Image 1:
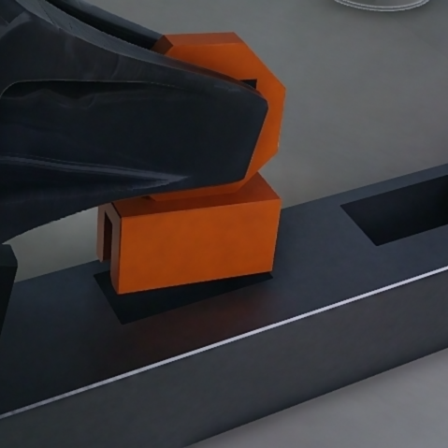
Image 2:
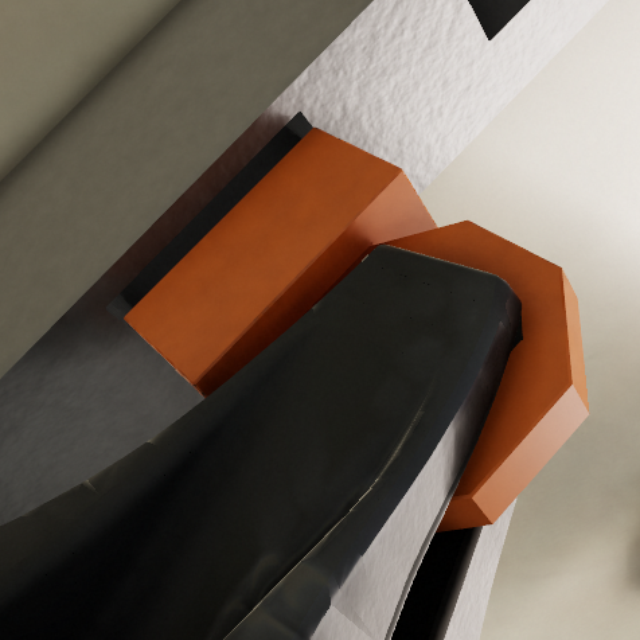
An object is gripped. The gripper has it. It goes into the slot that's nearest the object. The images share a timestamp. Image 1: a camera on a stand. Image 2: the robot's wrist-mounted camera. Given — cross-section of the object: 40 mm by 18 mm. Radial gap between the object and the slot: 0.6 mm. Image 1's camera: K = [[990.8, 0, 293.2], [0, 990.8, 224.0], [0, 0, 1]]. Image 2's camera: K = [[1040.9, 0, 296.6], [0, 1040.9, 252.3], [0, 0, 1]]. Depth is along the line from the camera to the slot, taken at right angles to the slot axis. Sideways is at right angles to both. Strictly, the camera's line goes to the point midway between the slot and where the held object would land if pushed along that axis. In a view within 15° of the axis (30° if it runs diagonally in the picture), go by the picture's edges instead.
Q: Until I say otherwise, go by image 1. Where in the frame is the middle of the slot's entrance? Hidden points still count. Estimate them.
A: (184, 276)
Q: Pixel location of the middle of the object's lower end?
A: (184, 263)
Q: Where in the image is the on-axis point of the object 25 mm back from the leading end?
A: (192, 175)
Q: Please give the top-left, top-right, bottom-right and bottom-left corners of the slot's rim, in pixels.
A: (92, 274), (239, 233), (273, 278), (121, 325)
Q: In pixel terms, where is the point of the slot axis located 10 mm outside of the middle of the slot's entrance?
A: (185, 246)
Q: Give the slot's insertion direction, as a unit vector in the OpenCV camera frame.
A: [-0.10, 0.77, 0.63]
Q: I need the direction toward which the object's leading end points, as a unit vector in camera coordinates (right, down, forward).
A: [-0.13, 0.85, 0.51]
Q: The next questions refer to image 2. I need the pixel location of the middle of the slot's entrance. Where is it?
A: (235, 241)
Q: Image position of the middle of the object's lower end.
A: (250, 256)
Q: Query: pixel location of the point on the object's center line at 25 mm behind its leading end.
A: (348, 325)
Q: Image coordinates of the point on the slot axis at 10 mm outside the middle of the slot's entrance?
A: (269, 274)
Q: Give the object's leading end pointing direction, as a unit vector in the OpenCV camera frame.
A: [-0.55, -0.36, 0.75]
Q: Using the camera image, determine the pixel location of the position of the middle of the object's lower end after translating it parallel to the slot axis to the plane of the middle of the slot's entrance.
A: (235, 241)
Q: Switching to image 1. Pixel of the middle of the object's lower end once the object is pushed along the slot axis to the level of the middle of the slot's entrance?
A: (184, 276)
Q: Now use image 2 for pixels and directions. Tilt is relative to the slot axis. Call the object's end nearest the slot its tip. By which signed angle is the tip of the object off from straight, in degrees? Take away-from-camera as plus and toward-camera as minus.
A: +6.7°
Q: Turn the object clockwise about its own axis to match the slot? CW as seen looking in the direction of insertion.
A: No
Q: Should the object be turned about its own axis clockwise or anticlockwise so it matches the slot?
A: Anticlockwise
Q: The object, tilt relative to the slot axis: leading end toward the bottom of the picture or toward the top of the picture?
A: Down
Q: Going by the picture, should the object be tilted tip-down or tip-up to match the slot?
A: tip-up
